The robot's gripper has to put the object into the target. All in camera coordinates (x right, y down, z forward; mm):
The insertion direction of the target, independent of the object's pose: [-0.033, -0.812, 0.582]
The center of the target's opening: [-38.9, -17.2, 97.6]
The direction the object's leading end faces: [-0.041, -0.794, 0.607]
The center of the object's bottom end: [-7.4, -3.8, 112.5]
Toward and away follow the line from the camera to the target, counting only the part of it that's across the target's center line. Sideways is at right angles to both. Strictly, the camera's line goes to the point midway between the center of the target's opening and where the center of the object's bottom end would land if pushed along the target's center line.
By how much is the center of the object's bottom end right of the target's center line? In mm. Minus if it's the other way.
35.5
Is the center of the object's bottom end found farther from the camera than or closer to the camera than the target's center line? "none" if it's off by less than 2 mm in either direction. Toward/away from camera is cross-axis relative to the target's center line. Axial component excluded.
Farther
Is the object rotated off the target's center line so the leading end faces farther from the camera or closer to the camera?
Farther
